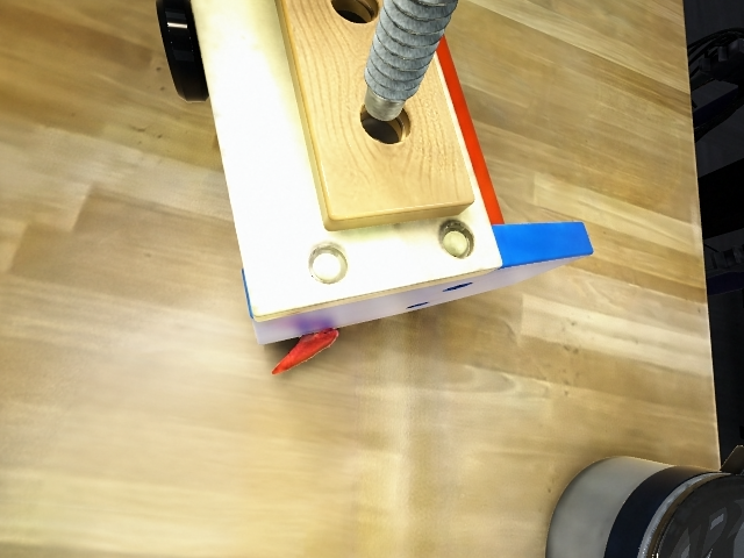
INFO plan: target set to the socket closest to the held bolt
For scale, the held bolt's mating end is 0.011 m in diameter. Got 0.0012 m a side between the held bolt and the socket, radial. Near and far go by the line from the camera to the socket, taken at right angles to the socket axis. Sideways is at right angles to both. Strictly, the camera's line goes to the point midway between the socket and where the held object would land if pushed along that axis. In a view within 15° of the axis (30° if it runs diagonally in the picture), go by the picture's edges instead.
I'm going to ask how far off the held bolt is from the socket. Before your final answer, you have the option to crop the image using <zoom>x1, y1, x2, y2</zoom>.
<zoom>250, 0, 550, 300</zoom>
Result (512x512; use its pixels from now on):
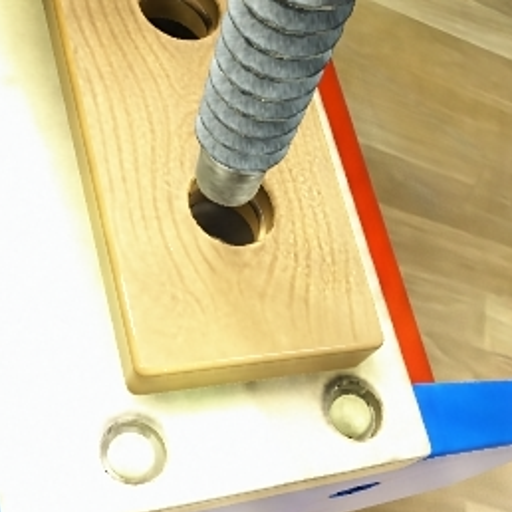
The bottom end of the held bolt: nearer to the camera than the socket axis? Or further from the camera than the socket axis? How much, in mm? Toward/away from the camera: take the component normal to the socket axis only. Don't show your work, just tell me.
8 mm nearer
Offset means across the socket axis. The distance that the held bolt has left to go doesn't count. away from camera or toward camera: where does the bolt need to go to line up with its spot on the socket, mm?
away from camera, 8 mm
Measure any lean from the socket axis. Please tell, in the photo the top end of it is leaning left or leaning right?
left
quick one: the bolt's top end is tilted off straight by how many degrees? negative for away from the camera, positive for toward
-2°
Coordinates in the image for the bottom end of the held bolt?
(225, 181)
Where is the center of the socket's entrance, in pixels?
(232, 204)
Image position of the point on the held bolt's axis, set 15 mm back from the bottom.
(261, 82)
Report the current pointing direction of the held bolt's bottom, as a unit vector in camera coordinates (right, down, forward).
[-0.23, 0.28, 0.93]
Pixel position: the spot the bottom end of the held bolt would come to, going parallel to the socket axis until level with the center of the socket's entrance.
(201, 237)
